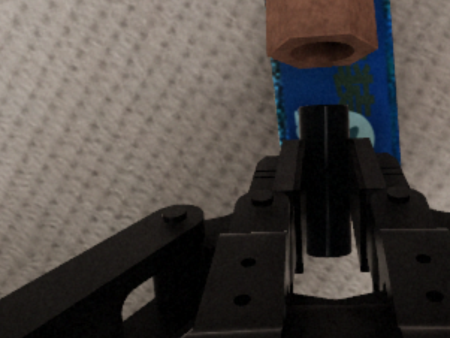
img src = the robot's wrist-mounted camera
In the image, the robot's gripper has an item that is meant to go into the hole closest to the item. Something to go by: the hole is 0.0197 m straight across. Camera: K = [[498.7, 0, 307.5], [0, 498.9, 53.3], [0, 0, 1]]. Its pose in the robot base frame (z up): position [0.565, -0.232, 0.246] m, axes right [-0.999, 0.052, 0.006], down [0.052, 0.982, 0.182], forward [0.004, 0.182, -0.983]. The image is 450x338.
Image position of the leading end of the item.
[323, 106]

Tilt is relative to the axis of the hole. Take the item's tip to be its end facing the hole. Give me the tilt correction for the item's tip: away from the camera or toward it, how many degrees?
Away from the camera, 9°

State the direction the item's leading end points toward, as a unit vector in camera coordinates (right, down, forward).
[-0.03, -0.98, 0.18]

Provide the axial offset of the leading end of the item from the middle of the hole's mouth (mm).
14.2

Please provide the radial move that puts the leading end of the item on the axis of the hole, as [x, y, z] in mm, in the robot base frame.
[-0.3, -5.4, 9.5]

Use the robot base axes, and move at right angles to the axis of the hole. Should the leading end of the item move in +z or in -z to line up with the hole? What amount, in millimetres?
9.5 mm +z

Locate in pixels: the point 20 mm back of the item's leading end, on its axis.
[325, 171]

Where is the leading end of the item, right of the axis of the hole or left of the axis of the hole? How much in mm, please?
0.6 mm left

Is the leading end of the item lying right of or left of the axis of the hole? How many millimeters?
0.6 mm left

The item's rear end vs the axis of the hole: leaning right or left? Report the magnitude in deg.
1° left

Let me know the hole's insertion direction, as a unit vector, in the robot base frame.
[0.00, -0.87, -0.49]

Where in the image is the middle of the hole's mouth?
[322, 52]

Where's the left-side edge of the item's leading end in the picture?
[298, 107]

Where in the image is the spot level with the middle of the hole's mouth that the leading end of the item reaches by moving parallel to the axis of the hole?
[320, 63]

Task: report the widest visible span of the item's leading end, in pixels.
50

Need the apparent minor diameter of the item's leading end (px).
4

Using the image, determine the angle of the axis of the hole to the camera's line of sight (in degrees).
71

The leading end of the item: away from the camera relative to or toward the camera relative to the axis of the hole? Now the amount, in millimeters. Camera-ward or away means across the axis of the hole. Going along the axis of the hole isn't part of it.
10.9 mm away

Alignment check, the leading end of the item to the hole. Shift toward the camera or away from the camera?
Toward

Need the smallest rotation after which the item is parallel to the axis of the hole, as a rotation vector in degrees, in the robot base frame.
[9, -1, 1]
